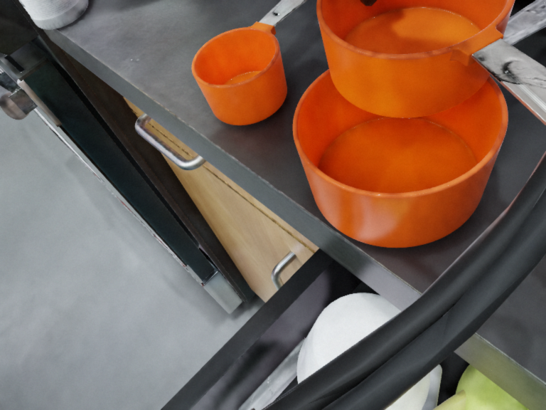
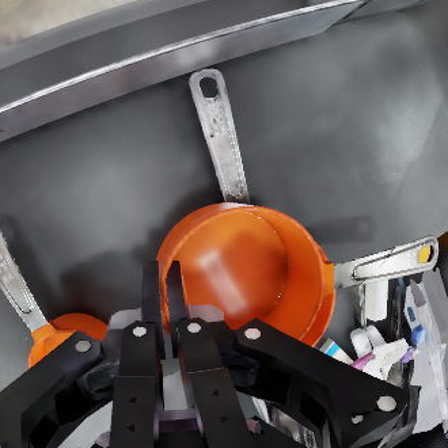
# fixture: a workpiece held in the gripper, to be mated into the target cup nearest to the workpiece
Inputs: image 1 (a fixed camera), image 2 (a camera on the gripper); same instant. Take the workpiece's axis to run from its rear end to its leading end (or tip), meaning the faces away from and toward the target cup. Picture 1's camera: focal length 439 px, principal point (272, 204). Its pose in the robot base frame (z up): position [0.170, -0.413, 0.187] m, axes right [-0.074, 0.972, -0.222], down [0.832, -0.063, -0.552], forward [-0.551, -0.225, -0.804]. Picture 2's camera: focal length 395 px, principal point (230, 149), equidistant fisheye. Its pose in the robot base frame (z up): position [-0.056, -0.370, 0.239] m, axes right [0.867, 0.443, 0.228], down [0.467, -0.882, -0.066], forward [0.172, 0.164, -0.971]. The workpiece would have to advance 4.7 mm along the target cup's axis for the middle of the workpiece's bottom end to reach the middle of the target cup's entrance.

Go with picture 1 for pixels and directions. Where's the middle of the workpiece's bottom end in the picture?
(408, 59)
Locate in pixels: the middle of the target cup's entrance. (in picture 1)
(393, 112)
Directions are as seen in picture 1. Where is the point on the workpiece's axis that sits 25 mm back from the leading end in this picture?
(410, 11)
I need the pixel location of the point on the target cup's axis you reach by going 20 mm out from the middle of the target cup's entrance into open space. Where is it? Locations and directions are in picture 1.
(393, 75)
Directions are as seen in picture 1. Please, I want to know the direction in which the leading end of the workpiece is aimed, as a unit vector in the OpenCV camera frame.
[0.23, 0.50, 0.84]
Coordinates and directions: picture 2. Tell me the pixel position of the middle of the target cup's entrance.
(261, 303)
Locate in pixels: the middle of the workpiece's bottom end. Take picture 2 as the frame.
(225, 272)
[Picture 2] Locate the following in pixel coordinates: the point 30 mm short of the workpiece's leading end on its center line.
(244, 290)
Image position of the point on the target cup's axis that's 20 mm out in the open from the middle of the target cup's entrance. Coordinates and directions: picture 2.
(274, 316)
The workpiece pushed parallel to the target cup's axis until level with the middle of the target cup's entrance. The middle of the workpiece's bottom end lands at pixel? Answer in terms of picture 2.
(223, 270)
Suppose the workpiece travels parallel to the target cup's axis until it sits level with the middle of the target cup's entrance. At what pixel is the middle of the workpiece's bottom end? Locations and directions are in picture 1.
(407, 67)
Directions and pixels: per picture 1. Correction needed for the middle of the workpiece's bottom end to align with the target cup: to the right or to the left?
left
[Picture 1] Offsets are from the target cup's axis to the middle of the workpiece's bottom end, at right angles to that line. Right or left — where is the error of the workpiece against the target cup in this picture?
Right
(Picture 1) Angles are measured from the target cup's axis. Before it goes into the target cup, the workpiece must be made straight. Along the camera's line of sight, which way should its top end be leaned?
Away from the camera
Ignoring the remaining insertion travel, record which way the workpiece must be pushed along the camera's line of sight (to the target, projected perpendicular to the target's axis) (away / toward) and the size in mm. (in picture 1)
Toward, 28 mm
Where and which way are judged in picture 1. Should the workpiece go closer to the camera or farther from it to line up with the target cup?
Closer
